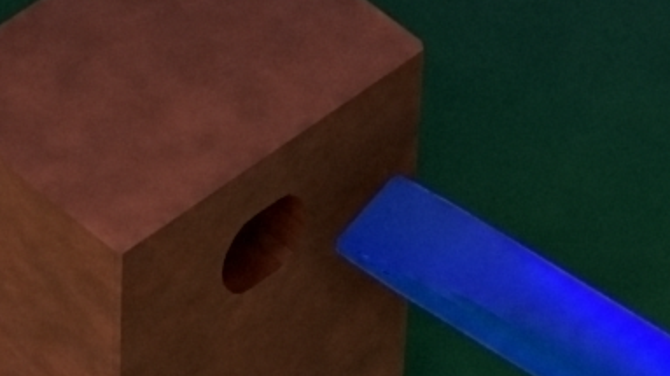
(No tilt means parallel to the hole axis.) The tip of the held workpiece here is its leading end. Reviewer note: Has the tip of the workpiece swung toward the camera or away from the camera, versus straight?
The tip has swung 3.2° toward the camera.
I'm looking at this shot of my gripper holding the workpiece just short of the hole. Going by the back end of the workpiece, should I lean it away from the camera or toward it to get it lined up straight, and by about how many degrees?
Toward the camera, 3.2°
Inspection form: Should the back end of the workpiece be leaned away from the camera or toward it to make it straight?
The back end should be leaned 3.2° toward the camera.
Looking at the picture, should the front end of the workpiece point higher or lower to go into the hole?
higher
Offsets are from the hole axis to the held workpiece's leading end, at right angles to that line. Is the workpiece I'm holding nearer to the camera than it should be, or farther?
It's nearer than it should be.
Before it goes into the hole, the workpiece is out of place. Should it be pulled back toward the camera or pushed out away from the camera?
Pushed out
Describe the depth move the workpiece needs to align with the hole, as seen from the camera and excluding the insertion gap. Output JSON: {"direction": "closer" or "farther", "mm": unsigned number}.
{"direction": "farther", "mm": 3}
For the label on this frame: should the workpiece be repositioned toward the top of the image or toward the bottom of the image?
Bottom
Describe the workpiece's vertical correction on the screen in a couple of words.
Move it down
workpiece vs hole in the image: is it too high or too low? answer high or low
high
